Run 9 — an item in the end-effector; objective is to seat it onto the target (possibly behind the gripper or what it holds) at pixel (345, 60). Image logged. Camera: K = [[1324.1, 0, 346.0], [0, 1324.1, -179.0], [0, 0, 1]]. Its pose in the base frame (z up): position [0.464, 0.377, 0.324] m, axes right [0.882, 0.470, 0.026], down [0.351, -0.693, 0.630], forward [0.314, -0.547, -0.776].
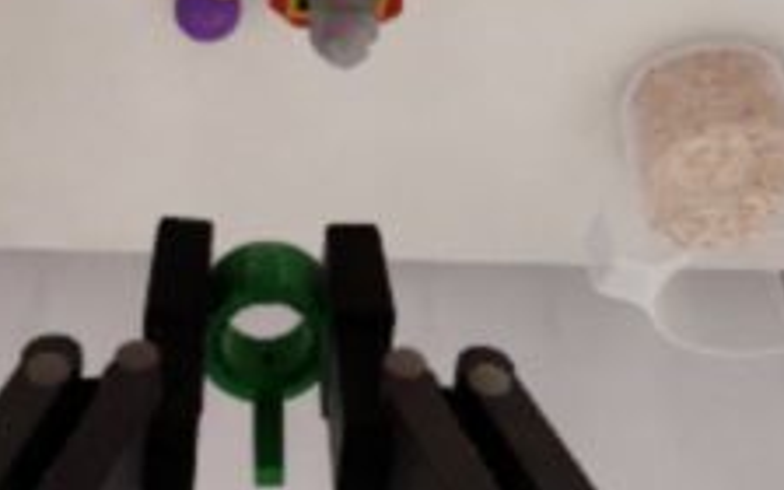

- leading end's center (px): (265, 295)
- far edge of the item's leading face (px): (267, 351)
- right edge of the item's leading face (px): (330, 293)
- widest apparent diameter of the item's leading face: 130 px
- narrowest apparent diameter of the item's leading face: 112 px
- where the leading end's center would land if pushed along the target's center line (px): (269, 114)
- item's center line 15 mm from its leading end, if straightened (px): (263, 400)
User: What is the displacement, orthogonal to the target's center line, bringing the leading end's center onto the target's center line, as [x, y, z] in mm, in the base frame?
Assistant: [4.7, 16.5, 0.0]
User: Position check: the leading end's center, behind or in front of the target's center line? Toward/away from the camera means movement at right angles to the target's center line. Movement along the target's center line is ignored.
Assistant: behind
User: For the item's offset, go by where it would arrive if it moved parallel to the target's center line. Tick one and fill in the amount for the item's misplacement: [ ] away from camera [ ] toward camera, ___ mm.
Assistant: Away from camera, 12.6 mm
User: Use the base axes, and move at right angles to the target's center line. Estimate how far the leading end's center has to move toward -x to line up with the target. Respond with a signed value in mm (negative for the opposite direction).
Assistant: -4.7
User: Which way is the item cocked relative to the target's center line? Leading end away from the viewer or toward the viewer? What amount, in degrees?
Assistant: away, 23.8 degrees
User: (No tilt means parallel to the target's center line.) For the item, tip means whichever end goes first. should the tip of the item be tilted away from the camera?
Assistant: no
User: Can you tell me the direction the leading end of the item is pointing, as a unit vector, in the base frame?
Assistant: [0.14, -0.38, -0.91]
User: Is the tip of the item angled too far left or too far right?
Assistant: Too far left
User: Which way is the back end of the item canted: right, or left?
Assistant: It's canted right.
